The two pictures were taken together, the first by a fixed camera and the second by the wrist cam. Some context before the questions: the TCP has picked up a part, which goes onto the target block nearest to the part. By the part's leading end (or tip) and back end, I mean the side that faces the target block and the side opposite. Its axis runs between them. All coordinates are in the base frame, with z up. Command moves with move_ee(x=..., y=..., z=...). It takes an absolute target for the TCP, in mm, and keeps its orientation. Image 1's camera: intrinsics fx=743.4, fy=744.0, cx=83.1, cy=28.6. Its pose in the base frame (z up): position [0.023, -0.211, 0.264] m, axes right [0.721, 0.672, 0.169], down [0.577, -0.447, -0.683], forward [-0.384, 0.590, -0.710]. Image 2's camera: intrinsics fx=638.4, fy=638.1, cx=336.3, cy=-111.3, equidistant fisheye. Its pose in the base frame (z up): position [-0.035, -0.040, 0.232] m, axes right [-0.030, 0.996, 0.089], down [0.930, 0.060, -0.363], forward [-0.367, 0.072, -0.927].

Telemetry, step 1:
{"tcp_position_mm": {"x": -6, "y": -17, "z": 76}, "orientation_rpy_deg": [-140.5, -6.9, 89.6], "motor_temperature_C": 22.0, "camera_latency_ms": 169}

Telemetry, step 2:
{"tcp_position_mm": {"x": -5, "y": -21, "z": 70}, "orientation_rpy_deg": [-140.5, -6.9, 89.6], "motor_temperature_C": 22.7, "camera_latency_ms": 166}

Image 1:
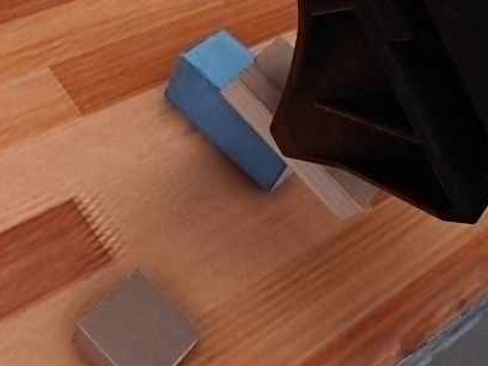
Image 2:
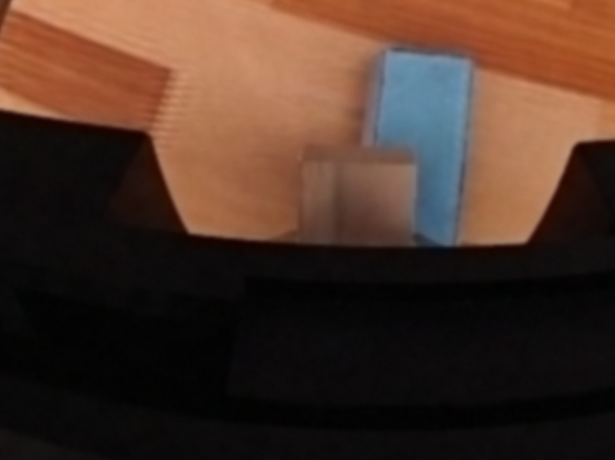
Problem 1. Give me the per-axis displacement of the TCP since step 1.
{"x": 1, "y": -4, "z": -6}
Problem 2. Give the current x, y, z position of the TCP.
{"x": -5, "y": -21, "z": 70}
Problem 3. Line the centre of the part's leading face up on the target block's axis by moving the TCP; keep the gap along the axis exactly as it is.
move_ee(x=-31, y=-1, z=70)
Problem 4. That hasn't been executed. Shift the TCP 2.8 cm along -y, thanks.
move_ee(x=-5, y=-49, z=70)
